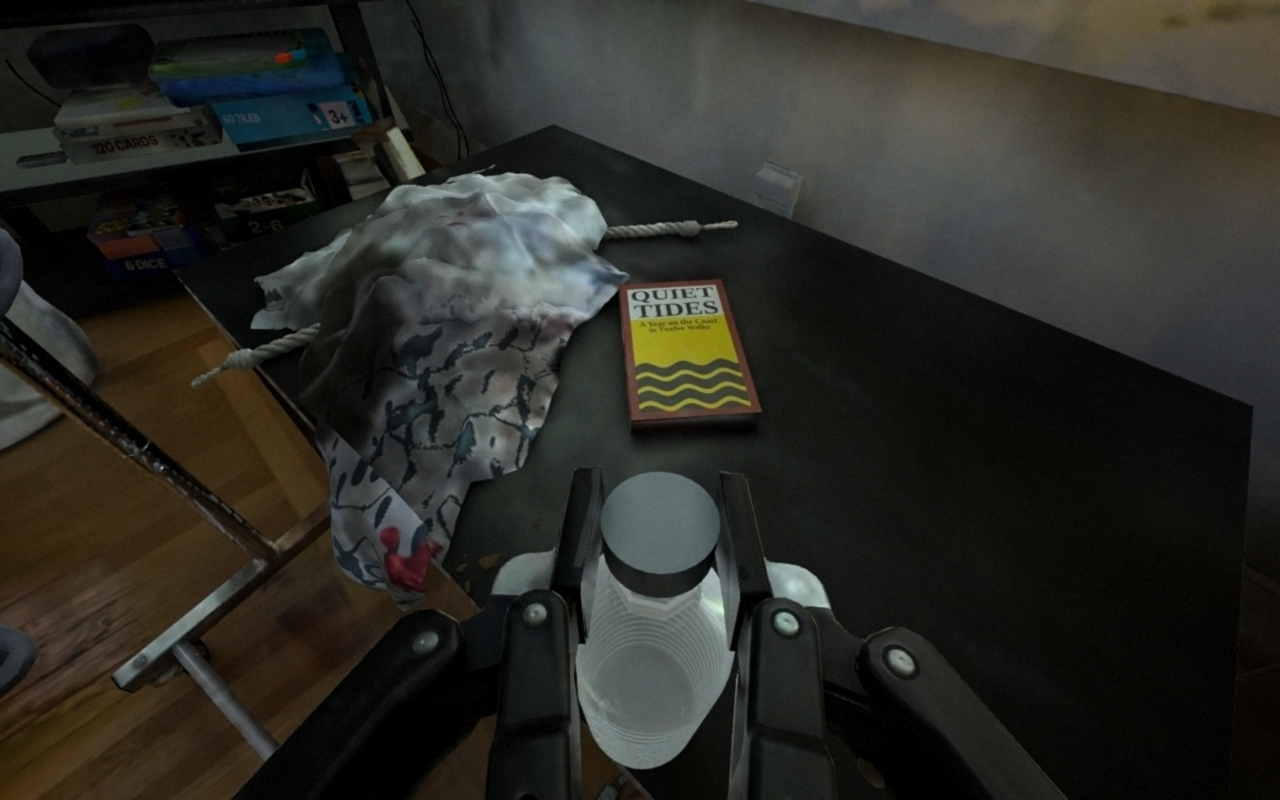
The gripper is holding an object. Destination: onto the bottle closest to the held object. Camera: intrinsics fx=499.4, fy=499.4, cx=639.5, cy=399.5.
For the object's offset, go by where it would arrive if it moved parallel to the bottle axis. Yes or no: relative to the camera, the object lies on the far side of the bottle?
Yes
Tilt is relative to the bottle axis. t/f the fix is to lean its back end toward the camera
true
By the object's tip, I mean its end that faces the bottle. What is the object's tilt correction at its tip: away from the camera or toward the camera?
The tip needs 6.2° away from the camera.
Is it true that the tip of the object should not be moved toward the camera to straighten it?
Yes
